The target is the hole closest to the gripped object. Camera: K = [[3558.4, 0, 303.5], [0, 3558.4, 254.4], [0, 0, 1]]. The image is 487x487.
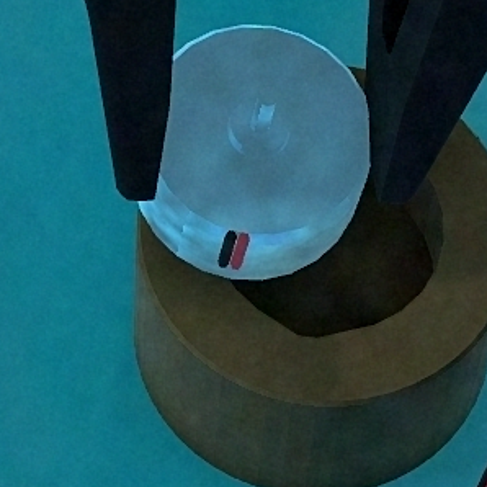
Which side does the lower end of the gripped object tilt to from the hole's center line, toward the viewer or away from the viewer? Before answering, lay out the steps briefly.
If it were straight, the gripped object would be seen about 27° from end-on
It's seen about 22° from end-on
Its rear end leans 27 - 22 = 5° toward the viewer, so its lower end points away from the viewer
=> away
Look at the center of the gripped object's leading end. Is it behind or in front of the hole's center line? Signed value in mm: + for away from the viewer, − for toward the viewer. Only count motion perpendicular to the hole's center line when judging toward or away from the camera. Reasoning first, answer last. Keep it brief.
Lower end at (246, 171), hole at (327, 229)
Gap along the axis ≈ 6.2 mm
Pushed straight in, it lands at (244, 198)
Its miss has a component of 20.8 px away from the viewer
Scale that way ≈ 8.49 px/mm
Offset = 20.8 / 8.49 = 2.4 mm
=> 2.4
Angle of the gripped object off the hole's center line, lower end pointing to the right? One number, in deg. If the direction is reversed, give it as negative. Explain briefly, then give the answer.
Lower end at (246, 171)
20 mm back along its center line: (267, 100)
If it were straight, that would be at (255, 81)
The difference has a component of 13.9 px to the right
At about 10.09 px/mm, that's 13.9 / 10.09 = 1.4 mm
Its rear end leans asin(1.4 / 20) = 4° that way, so its lower end points to the left
=> -4
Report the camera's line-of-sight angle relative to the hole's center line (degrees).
26°
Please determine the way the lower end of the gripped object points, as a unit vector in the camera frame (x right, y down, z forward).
[-0.12, 0.33, 0.94]
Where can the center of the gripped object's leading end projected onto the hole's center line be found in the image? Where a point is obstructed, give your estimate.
(330, 203)
